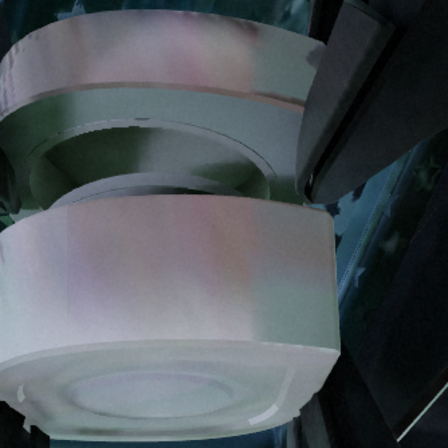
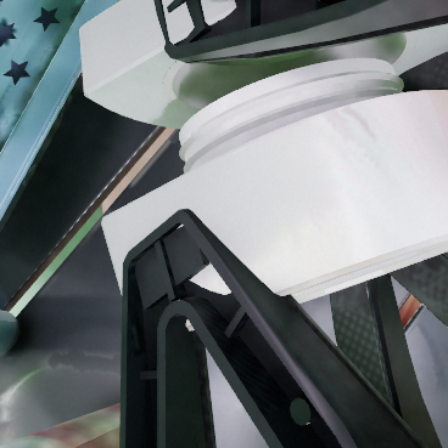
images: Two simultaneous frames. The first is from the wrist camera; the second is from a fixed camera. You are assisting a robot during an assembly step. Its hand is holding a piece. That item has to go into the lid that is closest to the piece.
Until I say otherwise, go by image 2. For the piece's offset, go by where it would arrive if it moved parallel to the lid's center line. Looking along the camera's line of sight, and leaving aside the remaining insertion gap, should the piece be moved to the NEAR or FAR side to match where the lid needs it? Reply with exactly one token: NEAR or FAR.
NEAR
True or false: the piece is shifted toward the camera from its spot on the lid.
False
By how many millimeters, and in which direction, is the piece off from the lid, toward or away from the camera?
1.8 mm away from the camera
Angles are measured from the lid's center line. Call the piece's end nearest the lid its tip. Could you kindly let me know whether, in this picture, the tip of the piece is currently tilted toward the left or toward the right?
The tip is tilted toward the left.
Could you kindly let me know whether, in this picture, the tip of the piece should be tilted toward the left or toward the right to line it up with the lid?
The tip should be tilted toward the right.
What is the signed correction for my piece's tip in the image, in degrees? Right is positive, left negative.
6°
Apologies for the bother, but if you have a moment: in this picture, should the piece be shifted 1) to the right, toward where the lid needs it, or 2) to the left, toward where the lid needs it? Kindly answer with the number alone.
1
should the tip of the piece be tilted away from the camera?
yes
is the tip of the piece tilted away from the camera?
no
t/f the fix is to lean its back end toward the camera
true
